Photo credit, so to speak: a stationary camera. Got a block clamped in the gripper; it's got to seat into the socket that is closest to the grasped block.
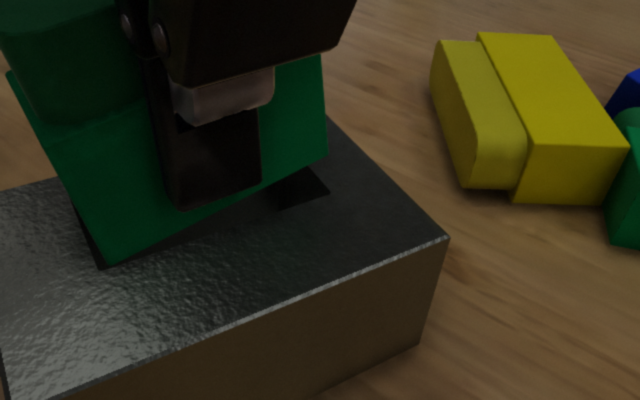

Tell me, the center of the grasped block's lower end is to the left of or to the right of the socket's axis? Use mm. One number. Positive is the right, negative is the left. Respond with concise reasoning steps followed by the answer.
Lower end at [200, 172], socket at [202, 192]
Gap along the axis ≈ 6.8 mm
Pushed straight in, it lands at [202, 191]
Its miss has a component of 0.6 px to the right
Scale that way ≈ 3.68 px/mm
Offset = 0.6 / 3.68 = 0.2 mm
Final answer: 0.2
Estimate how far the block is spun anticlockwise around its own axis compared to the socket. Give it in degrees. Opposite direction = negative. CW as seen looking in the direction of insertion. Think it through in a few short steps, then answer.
Across its lower end, its midline runs from [87, 227] to [299, 125]
Matched to the socket, that would run from [85, 222] to [303, 128]
So it's rolled about 4° anticlockwise
Final answer: 4
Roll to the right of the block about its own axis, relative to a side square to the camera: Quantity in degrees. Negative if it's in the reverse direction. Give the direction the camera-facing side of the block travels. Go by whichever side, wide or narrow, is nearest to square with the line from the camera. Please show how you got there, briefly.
Across its lower end, its midline runs from [87, 227] to [299, 125]
Square to the camera, that would run from [82, 206] to [311, 141]
So it's rolled about 14° to the right
Final answer: 14
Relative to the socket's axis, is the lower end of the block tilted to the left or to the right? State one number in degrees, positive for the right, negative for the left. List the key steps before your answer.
Lower end at [200, 172]
10 mm back along its center line: [192, 144]
If it were straight, that would be at [198, 142]
The difference has a component of 5.9 px to the left
At about 3.96 px/mm, that's 5.9 / 3.96 = 1.5 mm
Its back end leans asin(1.5 / 10) = 9° that way, so its lower end points to the right
Final answer: 9
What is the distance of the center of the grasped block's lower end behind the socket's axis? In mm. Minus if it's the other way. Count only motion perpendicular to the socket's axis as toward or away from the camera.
0.2
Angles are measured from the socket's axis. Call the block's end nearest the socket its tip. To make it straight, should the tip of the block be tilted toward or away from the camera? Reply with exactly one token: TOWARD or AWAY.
TOWARD
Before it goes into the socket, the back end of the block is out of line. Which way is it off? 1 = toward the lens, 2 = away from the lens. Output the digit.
1
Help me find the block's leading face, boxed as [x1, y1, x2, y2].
[69, 99, 330, 267]
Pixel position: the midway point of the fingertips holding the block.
[180, 144]
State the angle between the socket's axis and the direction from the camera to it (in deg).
50°
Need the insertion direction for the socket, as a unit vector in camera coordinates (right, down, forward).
[-0.06, 0.75, 0.66]
